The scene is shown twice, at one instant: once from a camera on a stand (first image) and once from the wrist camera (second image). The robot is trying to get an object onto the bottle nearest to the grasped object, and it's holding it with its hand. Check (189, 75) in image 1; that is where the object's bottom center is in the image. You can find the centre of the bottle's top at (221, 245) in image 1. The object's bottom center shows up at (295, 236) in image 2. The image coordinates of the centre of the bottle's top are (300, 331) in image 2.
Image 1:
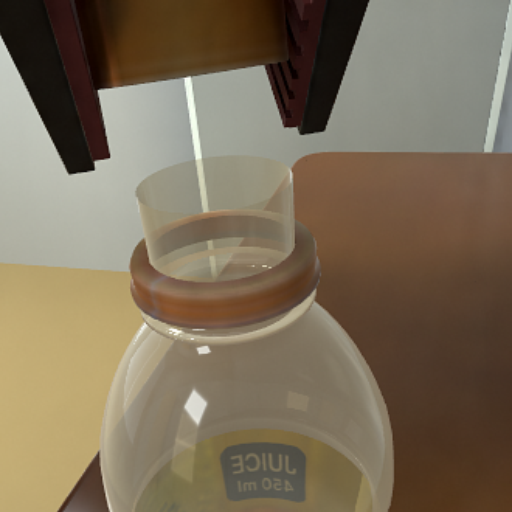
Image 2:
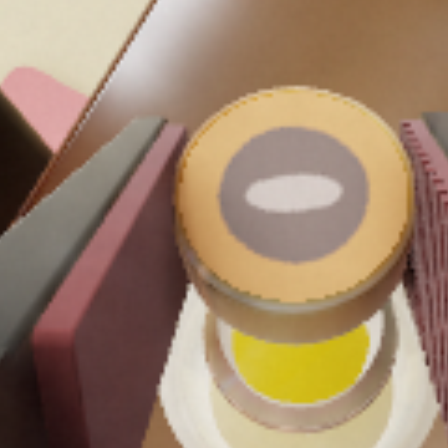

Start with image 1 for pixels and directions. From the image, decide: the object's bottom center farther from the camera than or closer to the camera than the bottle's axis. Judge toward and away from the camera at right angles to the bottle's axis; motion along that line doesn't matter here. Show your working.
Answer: Bottom at (189, 75), bottle at (221, 245)
Gap along the axis ≈ 25.6 mm
Pushed straight on, it lands at (208, 223)
Its miss has a component of 22.6 px farther from the camera
Scale that way ≈ 2.28 px/mm
Offset = 22.6 / 2.28 = 9.9 mm
So: Farther
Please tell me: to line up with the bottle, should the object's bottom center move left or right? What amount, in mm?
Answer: 1.9 mm right
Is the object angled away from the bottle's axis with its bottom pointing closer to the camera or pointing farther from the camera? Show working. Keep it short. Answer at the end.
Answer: If it were straight, the object would be seen about 80° from end-on
It's seen about 89° from end-on
Its rear end leans 89 - 80 = 9° farther from the camera, so its bottom points closer to the camera
So: Closer
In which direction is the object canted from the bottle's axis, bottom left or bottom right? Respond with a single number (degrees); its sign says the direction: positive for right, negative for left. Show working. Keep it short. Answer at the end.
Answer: Bottom at (189, 75)
10 mm back along its center line: (178, 2)
If it were straight, that would be at (179, 1)
The difference has a component of 1.7 px left
At about 6.54 px/mm, that's 1.7 / 6.54 = 0.3 mm
Its rear end leans asin(0.3 / 10) = 2° that way, so its bottom points right
So: +2
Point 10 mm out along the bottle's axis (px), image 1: (215, 189)
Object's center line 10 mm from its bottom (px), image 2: (294, 205)
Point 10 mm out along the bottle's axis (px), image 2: (300, 322)
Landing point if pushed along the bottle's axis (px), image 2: (296, 273)
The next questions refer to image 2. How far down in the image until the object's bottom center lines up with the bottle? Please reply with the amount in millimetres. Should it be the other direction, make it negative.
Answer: +10.1
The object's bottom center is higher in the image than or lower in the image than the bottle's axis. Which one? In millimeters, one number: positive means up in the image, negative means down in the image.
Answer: +10.1
